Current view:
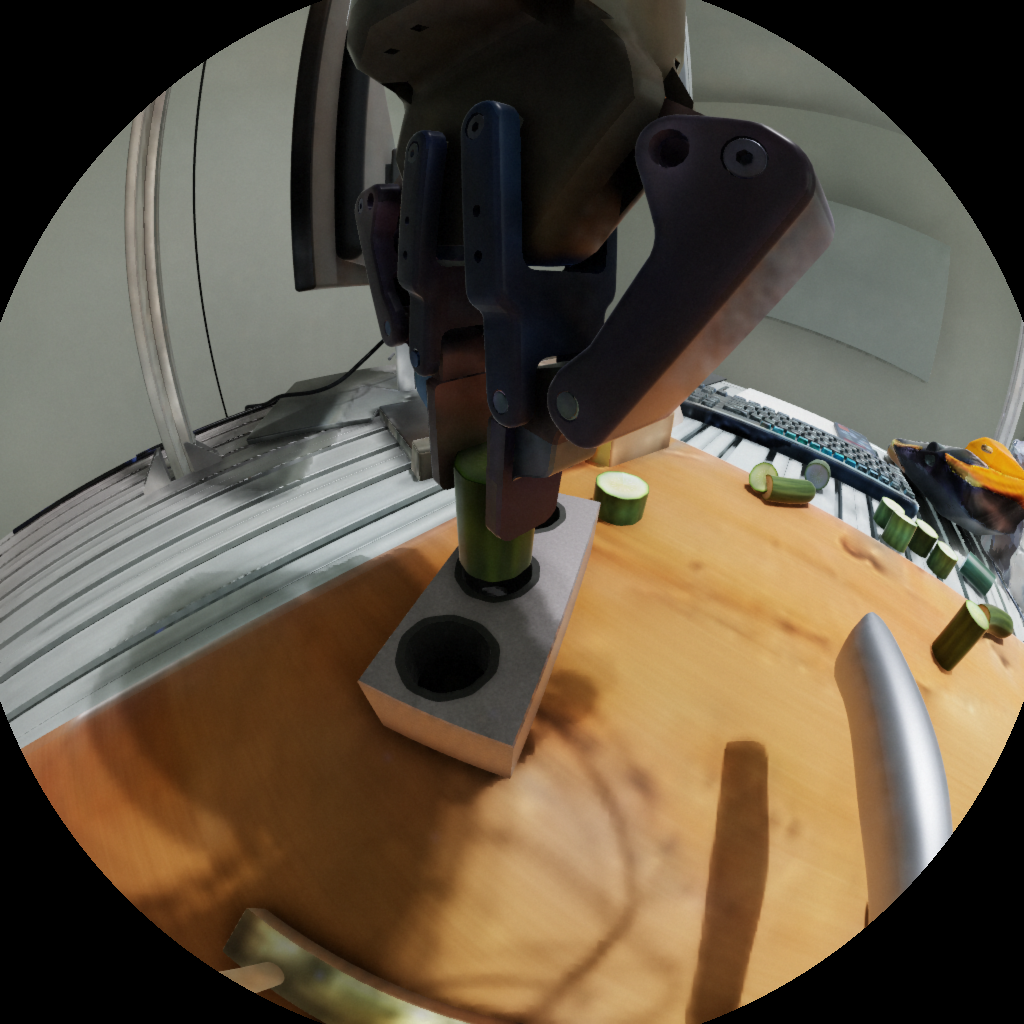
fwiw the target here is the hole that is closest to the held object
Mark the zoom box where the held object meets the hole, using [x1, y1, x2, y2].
[420, 480, 550, 610]
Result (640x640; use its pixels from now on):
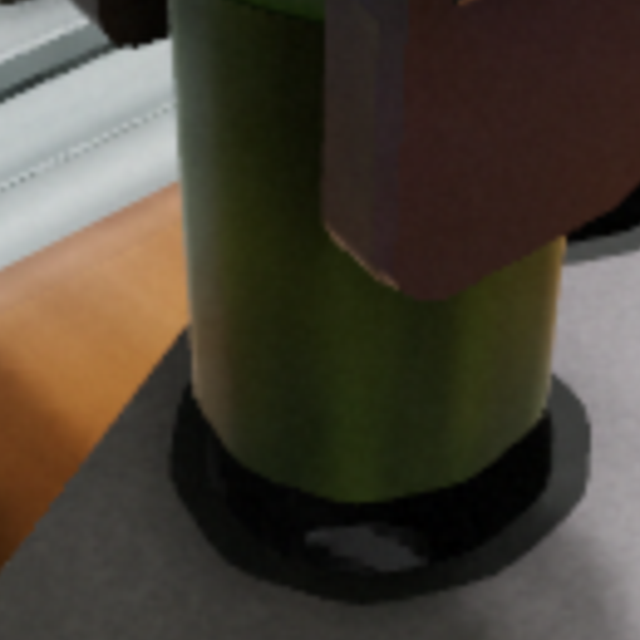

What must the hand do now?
Swing the held object's upper end 3° away from the camera, pivoting on its bottom. Shift the held object 0.6 mm right and 1.5 mm away from the camera. Then slide it straight in.
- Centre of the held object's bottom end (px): x=370, y=364
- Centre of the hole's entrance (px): x=378, y=441
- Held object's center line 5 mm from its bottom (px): x=371, y=316
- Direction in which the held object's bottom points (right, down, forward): [-0.04, 0.79, 0.62]
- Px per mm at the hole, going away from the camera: 8.7
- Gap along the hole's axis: 9.4 mm
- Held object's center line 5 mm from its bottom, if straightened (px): x=370, y=314
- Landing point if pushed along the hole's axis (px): x=370, y=454
